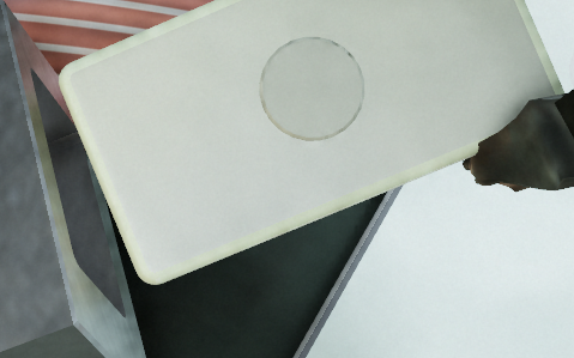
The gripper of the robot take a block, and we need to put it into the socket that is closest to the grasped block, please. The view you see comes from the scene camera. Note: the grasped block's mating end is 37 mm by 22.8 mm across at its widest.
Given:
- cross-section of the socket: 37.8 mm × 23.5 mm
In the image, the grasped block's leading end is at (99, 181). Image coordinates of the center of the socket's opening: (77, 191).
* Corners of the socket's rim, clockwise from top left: (28, 63), (80, 132), (127, 321), (75, 262)
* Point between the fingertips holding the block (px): (406, 56)
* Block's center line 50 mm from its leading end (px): (390, 64)
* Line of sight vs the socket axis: 78°
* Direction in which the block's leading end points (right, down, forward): [-0.93, 0.37, 0.01]
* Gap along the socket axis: 4.0 mm
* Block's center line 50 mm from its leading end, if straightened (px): (396, 66)
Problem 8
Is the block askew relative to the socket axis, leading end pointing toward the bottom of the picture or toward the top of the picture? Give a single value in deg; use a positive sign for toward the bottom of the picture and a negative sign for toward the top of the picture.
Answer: +1
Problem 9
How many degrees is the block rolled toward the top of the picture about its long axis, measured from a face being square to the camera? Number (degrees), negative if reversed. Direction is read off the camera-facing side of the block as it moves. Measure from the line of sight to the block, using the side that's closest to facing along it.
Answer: +3
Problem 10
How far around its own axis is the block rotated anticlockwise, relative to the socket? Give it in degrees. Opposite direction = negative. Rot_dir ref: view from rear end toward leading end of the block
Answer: +29
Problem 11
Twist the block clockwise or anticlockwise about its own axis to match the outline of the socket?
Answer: Clockwise
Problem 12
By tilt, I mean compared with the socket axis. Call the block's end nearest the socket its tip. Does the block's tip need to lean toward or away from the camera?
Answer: It needs to lean away from the camera.
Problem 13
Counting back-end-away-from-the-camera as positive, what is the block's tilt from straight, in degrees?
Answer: 8 degrees
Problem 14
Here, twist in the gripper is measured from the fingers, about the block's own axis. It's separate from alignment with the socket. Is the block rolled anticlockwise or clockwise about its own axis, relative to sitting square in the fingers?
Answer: Anticlockwise
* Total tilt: 8°
